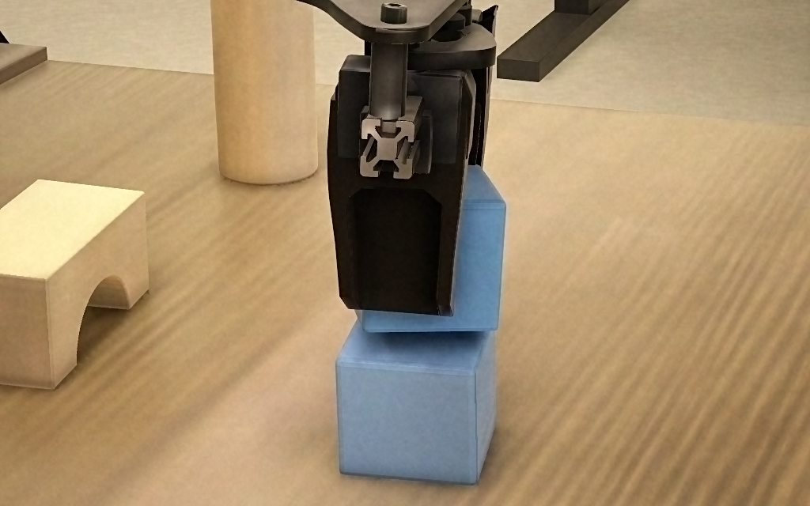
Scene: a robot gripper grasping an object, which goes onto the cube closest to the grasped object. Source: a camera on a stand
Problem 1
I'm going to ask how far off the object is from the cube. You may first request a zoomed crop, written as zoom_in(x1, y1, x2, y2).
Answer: zoom_in(310, 200, 570, 460)
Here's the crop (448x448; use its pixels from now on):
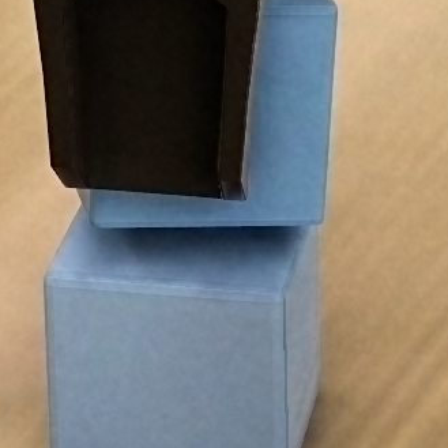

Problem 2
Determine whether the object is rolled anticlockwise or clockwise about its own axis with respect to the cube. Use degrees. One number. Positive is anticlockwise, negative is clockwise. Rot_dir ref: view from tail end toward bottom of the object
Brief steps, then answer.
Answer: Across its bottom, its midline runs from (71, 185) to (302, 182)
Matched to the cube, that would run from (73, 170) to (303, 197)
So it's rolled about 21° anticlockwise
=> 21

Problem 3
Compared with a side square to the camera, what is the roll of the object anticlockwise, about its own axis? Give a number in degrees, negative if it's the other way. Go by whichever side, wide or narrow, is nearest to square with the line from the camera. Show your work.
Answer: Across its bottom, its midline runs from (71, 185) to (302, 182)
Square to the camera, that would run from (70, 177) to (305, 190)
So it's rolled about 11° anticlockwise
=> 11

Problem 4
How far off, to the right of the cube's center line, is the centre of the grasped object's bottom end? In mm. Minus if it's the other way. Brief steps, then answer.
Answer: Bottom at (187, 184), cube at (183, 231)
Gap along the axis ≈ 3.4 mm
Pushed straight on, it lands at (188, 209)
Its miss has a component of 4.7 px to the right
Scale that way ≈ 8.26 px/mm
Offset = 4.7 / 8.26 = 0.6 mm
=> 0.6

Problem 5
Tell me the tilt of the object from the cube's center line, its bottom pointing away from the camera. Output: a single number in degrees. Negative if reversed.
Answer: -3

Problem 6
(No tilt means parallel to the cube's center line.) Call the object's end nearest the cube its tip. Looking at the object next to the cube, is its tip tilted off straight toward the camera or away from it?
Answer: Its tip is tilted off toward the camera.

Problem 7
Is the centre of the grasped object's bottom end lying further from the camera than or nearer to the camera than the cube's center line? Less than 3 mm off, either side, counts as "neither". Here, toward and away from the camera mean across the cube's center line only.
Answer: further

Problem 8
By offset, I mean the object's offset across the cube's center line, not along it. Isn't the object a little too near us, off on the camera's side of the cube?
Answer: No
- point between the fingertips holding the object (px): (174, 142)
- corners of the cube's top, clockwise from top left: (92, 176), (322, 191), (282, 290), (37, 273)
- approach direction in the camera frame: [0.01, 0.93, 0.37]
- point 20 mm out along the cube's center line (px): (181, 75)
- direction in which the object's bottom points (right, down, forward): [-0.05, 0.95, 0.32]
